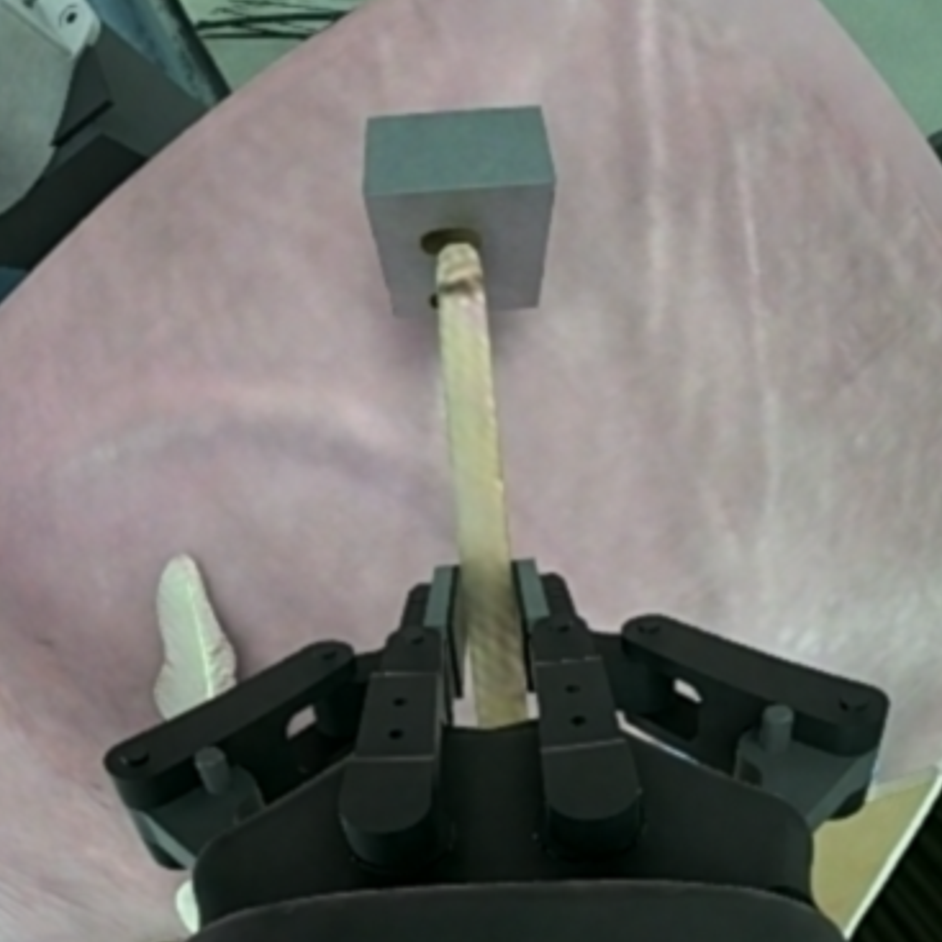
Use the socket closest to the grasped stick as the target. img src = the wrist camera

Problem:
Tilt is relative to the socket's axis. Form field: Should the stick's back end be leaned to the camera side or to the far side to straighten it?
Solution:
The back end should be leaned 11° to the camera side.
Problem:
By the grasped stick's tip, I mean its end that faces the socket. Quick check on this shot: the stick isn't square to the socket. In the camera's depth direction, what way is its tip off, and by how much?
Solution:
Toward the camera, 11°
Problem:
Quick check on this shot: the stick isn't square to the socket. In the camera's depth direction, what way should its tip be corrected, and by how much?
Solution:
Away from the camera, 11°
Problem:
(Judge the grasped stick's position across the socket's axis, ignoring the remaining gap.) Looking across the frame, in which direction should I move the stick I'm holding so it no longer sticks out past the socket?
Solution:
To the left.
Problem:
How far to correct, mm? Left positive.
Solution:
2.3 mm
